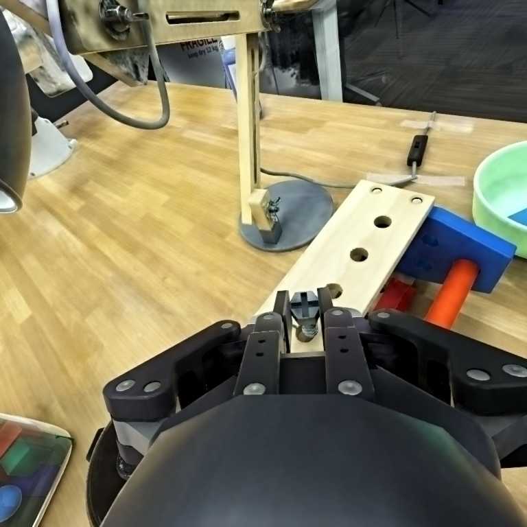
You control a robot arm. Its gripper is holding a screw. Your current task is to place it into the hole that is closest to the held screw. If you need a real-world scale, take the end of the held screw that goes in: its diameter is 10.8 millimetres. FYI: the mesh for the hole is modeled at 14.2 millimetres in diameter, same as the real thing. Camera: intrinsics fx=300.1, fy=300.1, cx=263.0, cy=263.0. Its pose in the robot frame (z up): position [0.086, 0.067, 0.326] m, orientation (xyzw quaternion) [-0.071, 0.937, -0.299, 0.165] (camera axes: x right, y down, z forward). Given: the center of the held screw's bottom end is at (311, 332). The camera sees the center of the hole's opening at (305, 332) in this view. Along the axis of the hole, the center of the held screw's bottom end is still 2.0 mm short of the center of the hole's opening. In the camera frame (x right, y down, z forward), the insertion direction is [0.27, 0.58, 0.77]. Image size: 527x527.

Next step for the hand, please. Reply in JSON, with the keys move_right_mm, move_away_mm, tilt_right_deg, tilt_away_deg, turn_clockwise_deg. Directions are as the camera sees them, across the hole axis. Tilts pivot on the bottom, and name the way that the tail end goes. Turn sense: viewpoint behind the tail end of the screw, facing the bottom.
{"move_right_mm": -4.0, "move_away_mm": 2.4, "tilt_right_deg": -2, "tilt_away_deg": 7, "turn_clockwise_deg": 0}
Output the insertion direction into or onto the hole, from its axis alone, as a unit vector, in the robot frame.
[0.00, 0.00, -1.00]
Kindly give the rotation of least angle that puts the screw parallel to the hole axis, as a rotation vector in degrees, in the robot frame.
[5, 5, 0]
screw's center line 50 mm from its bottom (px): (304, 305)
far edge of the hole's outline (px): (302, 324)
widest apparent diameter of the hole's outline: 20 px
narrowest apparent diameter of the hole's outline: 18 px
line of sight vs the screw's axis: 18°
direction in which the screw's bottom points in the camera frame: [0.20, 0.51, 0.84]
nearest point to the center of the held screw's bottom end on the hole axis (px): (304, 331)
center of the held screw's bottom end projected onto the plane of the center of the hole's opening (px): (311, 333)
